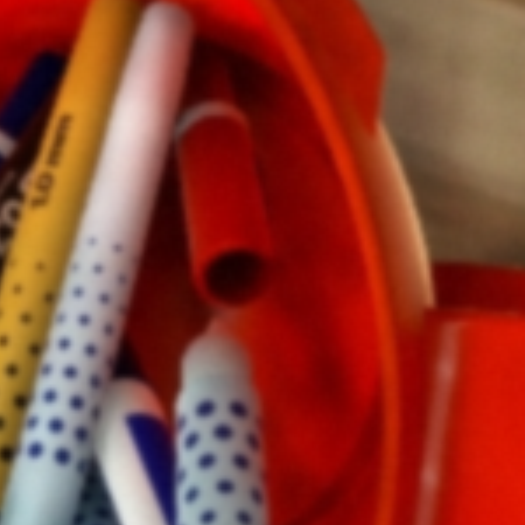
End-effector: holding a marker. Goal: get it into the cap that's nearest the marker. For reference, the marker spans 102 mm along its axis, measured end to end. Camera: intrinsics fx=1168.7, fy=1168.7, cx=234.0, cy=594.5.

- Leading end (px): (215,320)
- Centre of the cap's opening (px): (237,277)
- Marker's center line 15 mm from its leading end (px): (218,405)
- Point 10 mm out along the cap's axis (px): (245,326)
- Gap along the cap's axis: 15.1 mm
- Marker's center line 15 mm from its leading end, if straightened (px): (228,405)
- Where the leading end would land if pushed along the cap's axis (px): (204,244)
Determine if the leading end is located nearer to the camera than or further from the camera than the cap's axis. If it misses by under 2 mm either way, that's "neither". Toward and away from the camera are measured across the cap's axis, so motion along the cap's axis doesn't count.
Nearer
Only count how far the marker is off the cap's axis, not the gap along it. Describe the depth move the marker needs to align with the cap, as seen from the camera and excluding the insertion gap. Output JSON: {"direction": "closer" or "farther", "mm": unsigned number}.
{"direction": "farther", "mm": 6.3}
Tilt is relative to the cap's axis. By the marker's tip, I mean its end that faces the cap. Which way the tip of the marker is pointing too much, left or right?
It points too much to the right.
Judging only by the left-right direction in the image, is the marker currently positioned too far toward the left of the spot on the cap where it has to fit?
Yes
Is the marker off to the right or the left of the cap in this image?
The left
